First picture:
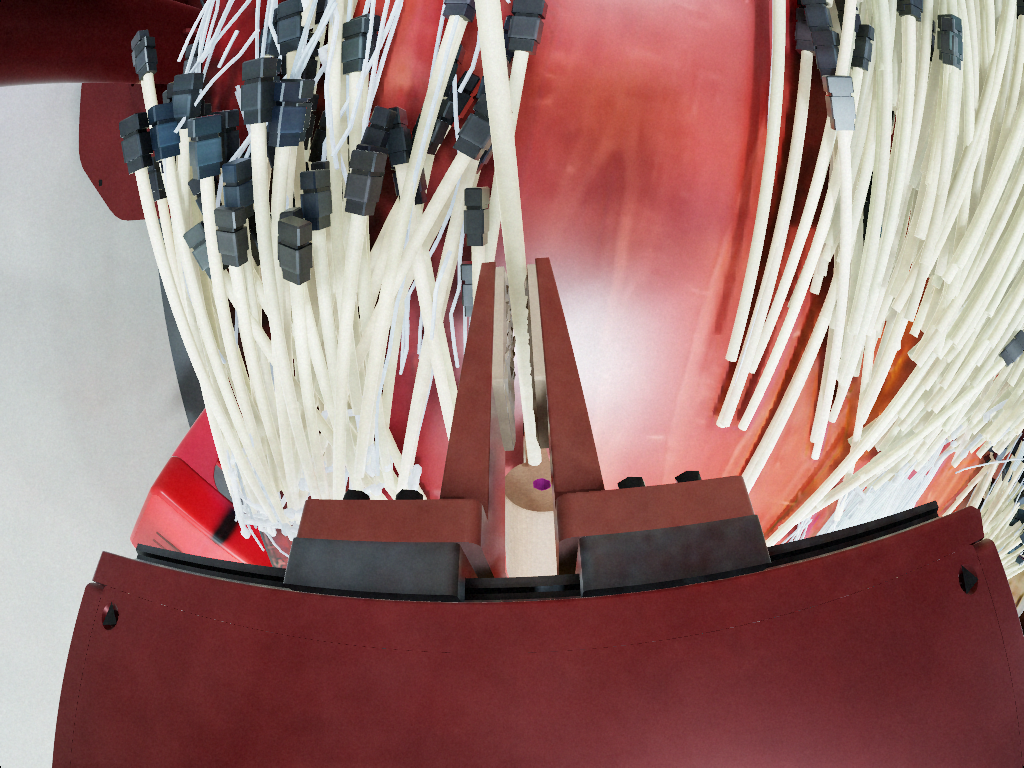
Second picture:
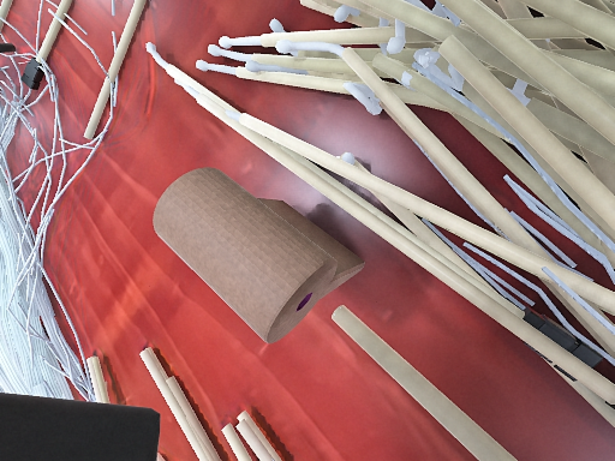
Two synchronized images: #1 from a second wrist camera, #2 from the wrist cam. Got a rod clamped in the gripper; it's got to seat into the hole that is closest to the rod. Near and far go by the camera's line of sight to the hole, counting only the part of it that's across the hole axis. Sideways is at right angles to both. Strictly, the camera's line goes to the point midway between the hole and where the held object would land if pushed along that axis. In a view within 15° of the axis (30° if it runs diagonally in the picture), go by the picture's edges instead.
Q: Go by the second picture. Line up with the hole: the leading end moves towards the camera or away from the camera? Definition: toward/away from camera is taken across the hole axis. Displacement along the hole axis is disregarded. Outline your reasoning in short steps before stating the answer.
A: The second picture: leading end at [337, 312], hole at [304, 301]
The first picture: leading end at [534, 460], hole at [541, 484]
Let g be the gap along the axis, d the offset away from the second picture's camera, and s the offset downward in the second picture
s ≈ -3.8 mm
In the second picture it looks 8.8 mm out along the axis: 0.98 g + 0.22 d = 8.8
In the first picture it looks 8.7 mm out along the axis: 0.75 g + 0.61 d - 0.25 s = 8.7
Solving: g = 8.5 mm, d = 2.3 mm
Answer: Towards
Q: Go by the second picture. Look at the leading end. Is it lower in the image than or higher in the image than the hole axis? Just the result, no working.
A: Higher
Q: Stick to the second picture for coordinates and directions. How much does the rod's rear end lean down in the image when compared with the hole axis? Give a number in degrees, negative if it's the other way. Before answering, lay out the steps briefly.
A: Leading end at [337, 312]
30 mm back along its center line: [433, 400]
If it were straight, that would be at [434, 393]
The difference has a component of 6.4 px down in the image
At about 4.38 px/mm, that's 6.4 / 4.38 = 1.5 mm
Its rear end leans asin(1.5 / 30) = 3° that way, so its leading end points up in the image
Answer: 3
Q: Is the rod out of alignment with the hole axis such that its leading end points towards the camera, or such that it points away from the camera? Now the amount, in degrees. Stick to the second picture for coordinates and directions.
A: Away, 15°
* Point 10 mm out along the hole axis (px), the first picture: [542, 463]
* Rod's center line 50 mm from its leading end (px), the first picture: [524, 353]
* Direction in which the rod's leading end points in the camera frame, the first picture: [0.09, 0.73, 0.68]
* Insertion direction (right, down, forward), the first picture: [0.02, 0.88, 0.48]
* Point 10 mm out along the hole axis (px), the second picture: [332, 326]
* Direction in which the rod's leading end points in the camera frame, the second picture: [-0.64, -0.50, 0.58]
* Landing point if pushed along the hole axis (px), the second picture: [314, 292]
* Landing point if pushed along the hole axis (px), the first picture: [534, 478]
